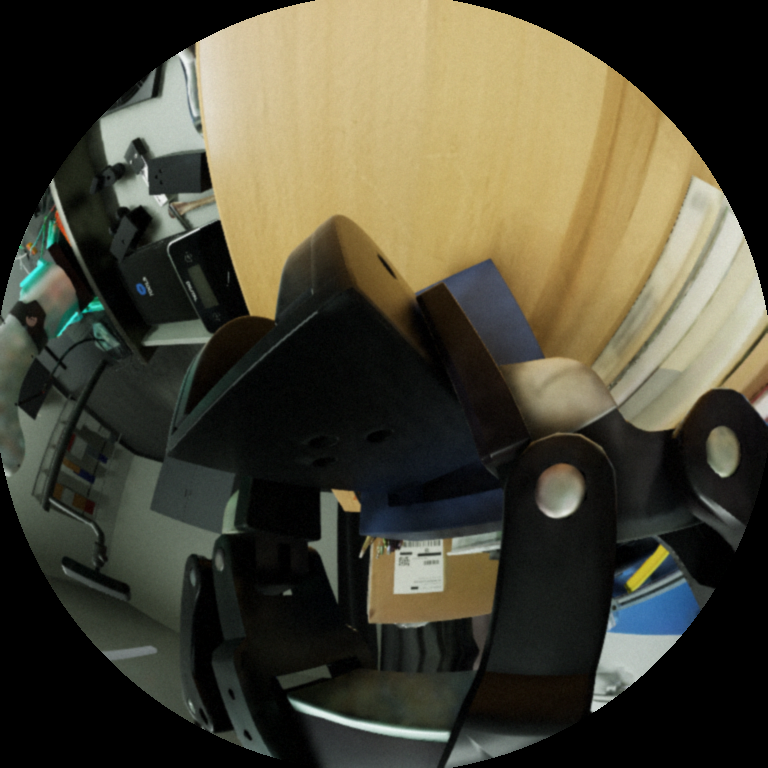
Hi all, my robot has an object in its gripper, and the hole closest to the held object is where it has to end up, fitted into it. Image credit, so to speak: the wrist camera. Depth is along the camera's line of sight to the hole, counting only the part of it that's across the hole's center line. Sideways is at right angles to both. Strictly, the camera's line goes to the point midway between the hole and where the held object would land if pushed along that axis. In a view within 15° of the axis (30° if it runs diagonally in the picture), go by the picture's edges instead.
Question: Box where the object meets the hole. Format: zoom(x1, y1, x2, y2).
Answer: zoom(150, 160, 590, 600)
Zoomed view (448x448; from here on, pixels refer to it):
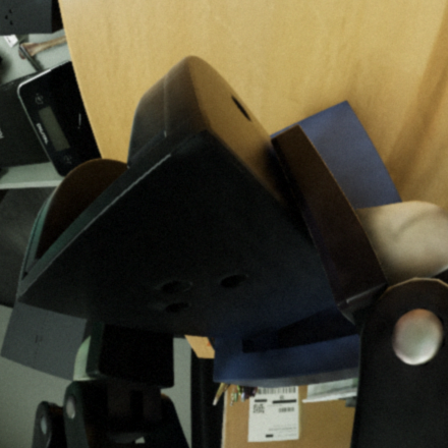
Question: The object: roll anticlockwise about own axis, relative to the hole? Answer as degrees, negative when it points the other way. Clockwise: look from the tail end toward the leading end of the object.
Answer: 11.3
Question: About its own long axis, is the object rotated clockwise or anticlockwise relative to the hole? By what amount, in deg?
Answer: anticlockwise, 11.3 degrees
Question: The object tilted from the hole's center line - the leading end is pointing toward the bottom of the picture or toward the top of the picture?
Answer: up
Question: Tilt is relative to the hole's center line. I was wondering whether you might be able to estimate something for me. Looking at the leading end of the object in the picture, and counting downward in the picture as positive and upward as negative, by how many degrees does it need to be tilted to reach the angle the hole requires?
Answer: +4.4°
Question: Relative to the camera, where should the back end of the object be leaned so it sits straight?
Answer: Away from the camera
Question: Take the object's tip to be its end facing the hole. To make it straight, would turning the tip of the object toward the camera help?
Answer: Yes
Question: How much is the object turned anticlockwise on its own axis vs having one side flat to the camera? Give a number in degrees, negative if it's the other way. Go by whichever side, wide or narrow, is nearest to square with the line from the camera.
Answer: -32.8
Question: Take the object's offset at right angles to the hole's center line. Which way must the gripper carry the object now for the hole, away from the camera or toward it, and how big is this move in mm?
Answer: Toward the camera, 6 mm.
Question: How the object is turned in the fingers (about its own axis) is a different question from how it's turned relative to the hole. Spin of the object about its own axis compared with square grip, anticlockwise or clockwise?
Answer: anticlockwise
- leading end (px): (282, 266)
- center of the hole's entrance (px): (297, 282)
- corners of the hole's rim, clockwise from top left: (243, 247), (346, 210), (373, 329), (242, 353)
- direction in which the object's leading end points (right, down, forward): [0.53, 0.38, 0.76]
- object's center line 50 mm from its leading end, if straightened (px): (196, 186)
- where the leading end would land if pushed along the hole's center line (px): (288, 272)
